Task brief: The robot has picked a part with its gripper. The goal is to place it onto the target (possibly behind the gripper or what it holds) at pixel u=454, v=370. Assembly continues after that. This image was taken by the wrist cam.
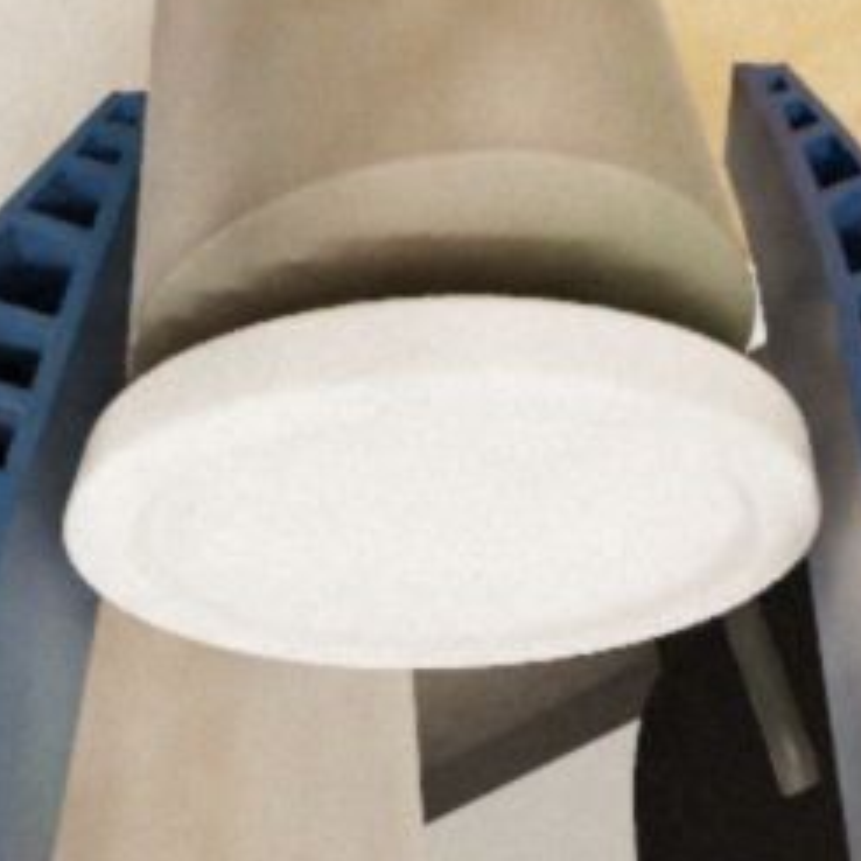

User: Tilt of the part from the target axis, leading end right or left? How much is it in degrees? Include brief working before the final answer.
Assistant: Leading end at [451, 472]
10 mm back along its center line: [450, 650]
If it were straight, that would be at [471, 640]
The difference has a component of 22.2 px left
At about 18.64 px/mm, that's 22.2 / 18.64 = 1.2 mm
Its rear end leans asin(1.2 / 10) = 7° that way, so its leading end points right
Final answer: 7° right

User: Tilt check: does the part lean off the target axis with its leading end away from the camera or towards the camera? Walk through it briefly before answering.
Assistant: If it were straight, the part would be seen about 60° from end-on
It's seen about 67° from end-on
Its rear end leans 67 - 60 = 7° away from the camera, so its leading end points towards the camera
Final answer: Towards

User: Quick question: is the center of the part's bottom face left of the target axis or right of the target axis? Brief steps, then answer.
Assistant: Leading end at [451, 472], target at [454, 370]
Gap along the axis ≈ 5.6 mm
Pushed straight on, it lands at [441, 391]
Its miss has a component of 15.7 px left
Scale that way ≈ 16.21 px/mm
Offset = 15.7 / 16.21 = 1.0 mm
Final answer: Left

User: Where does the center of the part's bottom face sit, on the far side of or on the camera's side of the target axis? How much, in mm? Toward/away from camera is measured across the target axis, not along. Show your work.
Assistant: Leading end at [451, 472], target at [454, 370]
Gap along the axis ≈ 5.6 mm
Pushed straight on, it lands at [441, 391]
Its miss has a component of 18.7 px away from the camera
Scale that way ≈ 9.15 px/mm
Offset = 18.7 / 9.15 = 2.0 mm
Final answer: 2.0 mm to the far side

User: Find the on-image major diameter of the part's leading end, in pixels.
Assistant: 721

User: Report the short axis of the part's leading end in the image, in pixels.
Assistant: 305

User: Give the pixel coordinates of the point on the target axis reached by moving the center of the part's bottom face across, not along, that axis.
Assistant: [465, 451]

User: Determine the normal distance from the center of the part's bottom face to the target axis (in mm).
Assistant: 2.3
